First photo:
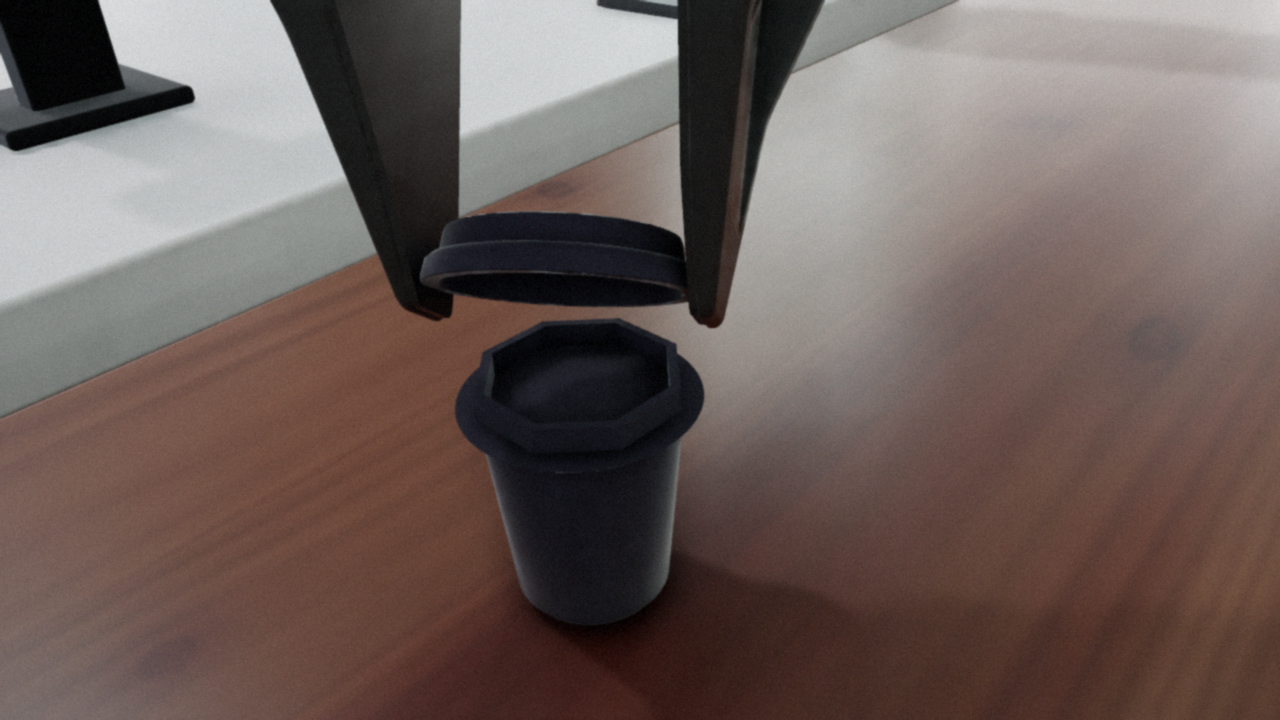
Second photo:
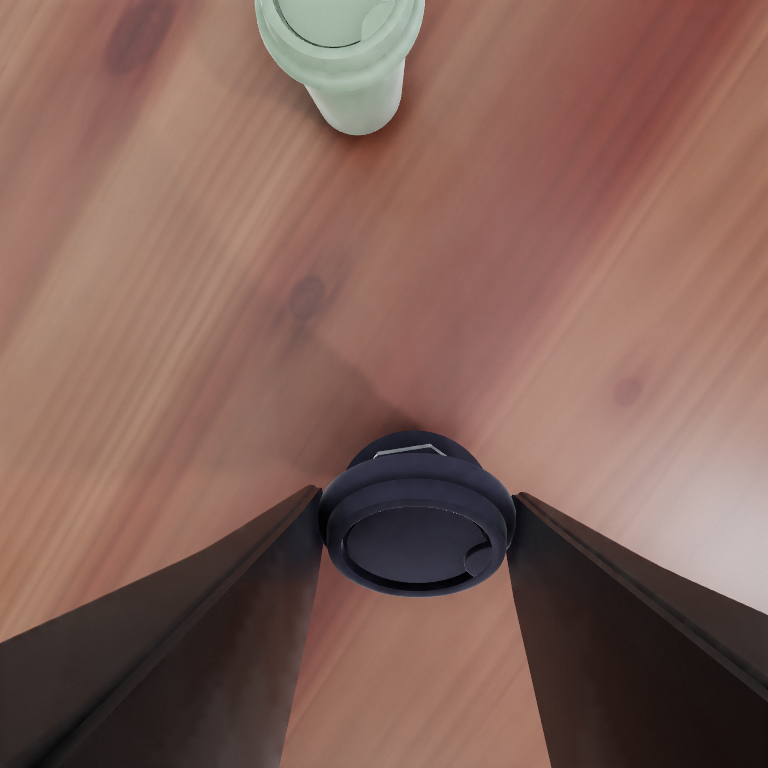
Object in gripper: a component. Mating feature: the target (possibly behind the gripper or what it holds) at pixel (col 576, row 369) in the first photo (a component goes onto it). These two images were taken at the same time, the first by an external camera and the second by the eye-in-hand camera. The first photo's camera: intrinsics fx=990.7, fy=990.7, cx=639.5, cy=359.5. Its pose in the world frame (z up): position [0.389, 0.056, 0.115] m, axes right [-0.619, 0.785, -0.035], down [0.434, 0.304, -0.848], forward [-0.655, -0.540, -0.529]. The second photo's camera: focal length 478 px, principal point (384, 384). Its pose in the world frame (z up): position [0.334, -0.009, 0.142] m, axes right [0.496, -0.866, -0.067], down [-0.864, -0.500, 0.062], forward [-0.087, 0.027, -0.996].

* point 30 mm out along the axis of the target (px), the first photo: (560, 167)
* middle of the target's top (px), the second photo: (415, 515)
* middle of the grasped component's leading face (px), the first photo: (561, 291)

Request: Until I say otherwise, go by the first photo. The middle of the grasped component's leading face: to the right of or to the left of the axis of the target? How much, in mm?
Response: left, 1.1 mm

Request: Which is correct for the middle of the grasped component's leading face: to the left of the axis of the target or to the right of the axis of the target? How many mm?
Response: left, 1.1 mm

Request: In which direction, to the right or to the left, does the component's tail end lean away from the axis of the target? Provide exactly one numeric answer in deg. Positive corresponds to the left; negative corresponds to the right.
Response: -7

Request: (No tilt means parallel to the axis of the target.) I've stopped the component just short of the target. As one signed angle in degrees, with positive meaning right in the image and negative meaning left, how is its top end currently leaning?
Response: 7°
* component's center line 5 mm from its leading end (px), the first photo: (563, 252)
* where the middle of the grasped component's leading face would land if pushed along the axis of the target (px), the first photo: (570, 386)

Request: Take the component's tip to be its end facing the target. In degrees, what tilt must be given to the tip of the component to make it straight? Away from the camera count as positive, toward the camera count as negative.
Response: +35°

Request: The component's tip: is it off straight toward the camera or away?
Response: Toward, by 35°.
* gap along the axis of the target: 14.8 mm

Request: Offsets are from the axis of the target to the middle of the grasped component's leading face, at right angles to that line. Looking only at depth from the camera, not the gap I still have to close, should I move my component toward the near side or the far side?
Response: Toward the far side.

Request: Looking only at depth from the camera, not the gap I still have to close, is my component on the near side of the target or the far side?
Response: It's on the near side.
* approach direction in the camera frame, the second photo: [0.07, -0.06, 1.00]
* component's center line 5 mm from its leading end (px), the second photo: (415, 543)
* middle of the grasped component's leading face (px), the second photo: (415, 519)
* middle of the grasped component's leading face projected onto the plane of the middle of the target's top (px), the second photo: (415, 495)
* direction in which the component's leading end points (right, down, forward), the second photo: [0.04, -0.63, 0.78]
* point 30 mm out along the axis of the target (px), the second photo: (414, 580)
